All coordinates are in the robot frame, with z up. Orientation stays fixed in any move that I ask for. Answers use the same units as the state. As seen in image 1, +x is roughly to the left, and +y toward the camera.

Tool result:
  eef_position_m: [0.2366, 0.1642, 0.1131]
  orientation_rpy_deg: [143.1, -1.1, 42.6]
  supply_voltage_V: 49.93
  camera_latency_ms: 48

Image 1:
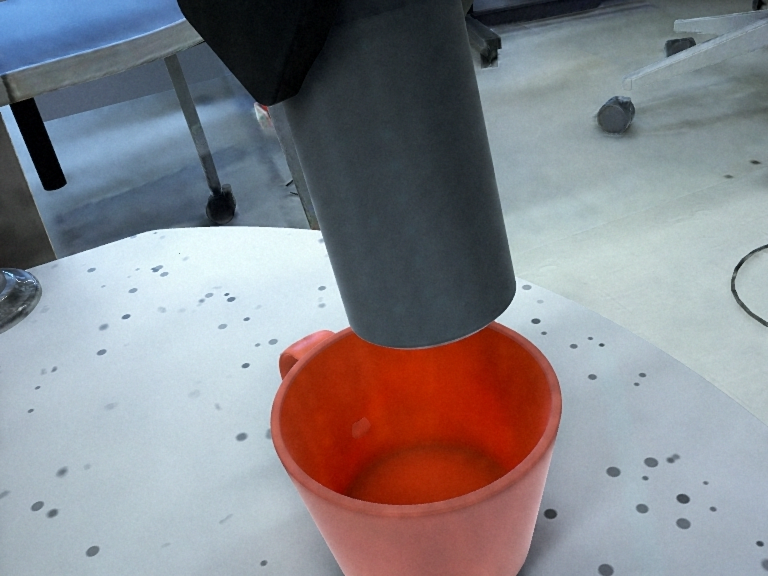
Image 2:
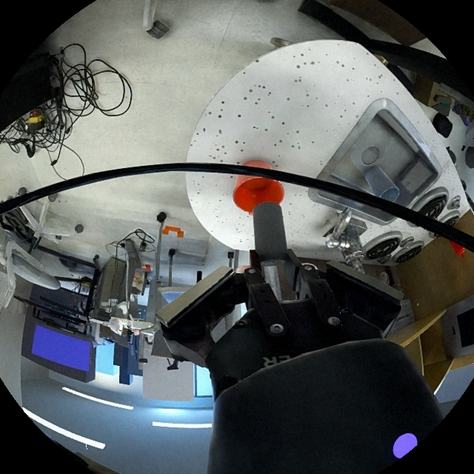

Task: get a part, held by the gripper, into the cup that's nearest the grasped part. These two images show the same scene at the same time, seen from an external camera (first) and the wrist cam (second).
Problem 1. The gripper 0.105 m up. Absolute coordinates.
[0.2366, 0.1642, 0.2181]

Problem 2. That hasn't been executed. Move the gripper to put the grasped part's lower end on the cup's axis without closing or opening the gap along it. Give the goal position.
[0.2422, 0.1525, 0.1131]

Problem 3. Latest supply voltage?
49.93 V
